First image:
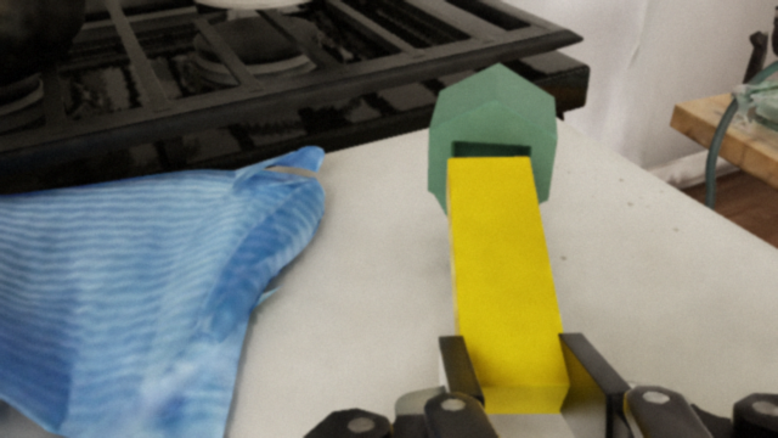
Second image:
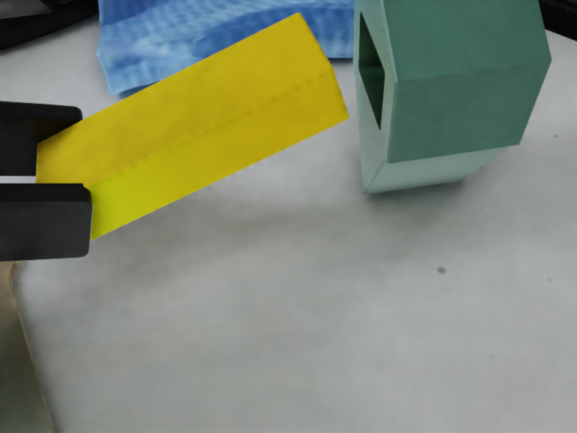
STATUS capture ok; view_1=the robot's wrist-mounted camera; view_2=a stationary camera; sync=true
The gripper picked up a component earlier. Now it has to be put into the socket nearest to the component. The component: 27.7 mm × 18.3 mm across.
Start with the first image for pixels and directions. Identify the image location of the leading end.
(486, 175)

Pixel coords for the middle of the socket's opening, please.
(489, 166)

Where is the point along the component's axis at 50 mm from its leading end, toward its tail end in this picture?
(501, 295)

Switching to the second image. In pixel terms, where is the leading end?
(324, 64)

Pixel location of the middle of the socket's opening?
(370, 70)

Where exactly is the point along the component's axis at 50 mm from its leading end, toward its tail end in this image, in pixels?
(160, 144)

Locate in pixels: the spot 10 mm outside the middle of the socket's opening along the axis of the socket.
(333, 75)

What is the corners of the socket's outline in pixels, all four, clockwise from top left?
(360, 9), (385, 72), (380, 132), (358, 68)

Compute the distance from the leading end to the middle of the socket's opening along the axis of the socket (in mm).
12.3 mm

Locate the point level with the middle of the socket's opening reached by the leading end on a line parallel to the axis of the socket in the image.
(370, 57)

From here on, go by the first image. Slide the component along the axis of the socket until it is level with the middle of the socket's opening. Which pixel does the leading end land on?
(488, 157)

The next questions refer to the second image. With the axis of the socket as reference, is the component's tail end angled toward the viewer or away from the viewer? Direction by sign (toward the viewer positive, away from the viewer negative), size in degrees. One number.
-1.4

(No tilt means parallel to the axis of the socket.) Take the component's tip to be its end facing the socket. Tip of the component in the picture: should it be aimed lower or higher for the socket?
lower

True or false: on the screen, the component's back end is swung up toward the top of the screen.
False

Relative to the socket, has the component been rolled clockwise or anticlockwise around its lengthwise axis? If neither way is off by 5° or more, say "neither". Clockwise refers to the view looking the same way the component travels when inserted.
neither

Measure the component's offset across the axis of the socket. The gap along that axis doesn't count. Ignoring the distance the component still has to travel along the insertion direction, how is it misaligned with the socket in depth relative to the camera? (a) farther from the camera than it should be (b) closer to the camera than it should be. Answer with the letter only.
b

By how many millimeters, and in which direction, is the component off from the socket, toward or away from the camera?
1.6 mm toward the camera
